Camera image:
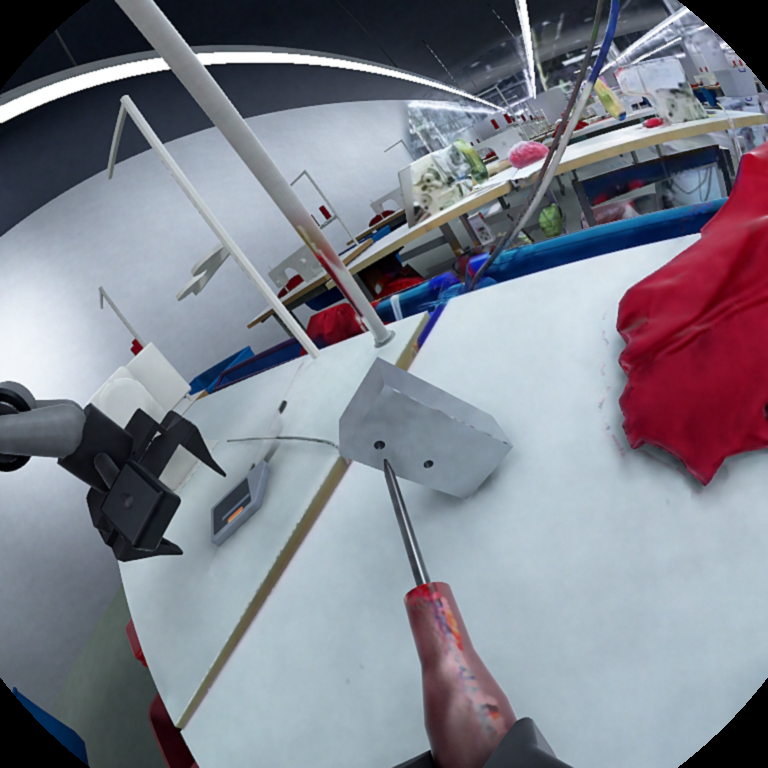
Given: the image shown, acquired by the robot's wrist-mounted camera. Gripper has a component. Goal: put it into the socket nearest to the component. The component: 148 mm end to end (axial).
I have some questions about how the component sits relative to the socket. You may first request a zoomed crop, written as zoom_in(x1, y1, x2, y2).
zoom_in(330, 410, 430, 510)
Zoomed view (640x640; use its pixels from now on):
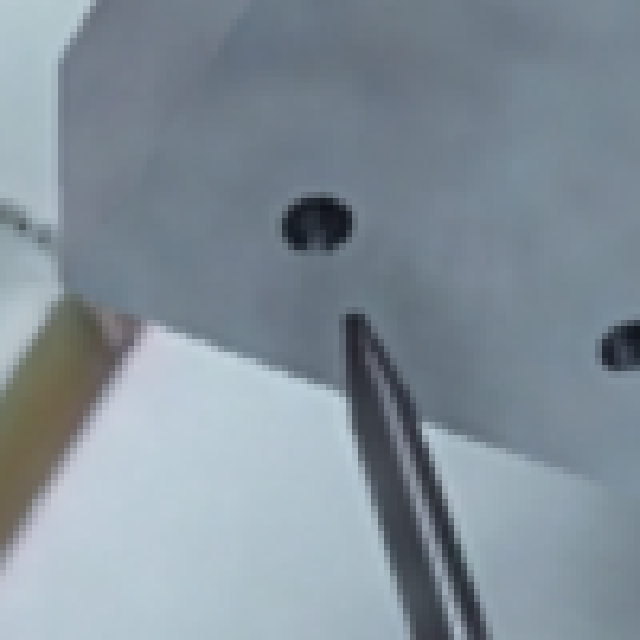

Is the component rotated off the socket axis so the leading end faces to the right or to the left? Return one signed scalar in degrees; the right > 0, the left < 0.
-3

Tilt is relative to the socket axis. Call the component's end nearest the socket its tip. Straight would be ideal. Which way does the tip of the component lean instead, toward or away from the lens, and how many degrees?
Away from the lens, 4°

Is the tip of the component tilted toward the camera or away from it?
away

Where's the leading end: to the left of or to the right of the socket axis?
right

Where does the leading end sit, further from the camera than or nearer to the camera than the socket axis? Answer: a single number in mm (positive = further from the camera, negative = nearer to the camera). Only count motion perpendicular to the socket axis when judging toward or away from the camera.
8.1

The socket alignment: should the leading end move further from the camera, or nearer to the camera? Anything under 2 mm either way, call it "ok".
nearer

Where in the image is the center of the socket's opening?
[317, 224]

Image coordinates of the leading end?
[354, 321]

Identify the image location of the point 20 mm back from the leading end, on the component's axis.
[404, 488]

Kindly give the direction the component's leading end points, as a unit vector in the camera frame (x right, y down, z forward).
[-0.17, -0.38, 0.91]

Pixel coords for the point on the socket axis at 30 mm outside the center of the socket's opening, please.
[368, 507]

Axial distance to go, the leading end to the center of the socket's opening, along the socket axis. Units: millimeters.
2.2 mm

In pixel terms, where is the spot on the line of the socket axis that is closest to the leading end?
[320, 243]

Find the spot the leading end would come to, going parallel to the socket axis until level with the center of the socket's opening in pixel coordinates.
[350, 303]

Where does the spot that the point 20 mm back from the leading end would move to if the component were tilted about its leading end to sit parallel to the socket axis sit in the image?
[389, 506]

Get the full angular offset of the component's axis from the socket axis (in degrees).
5
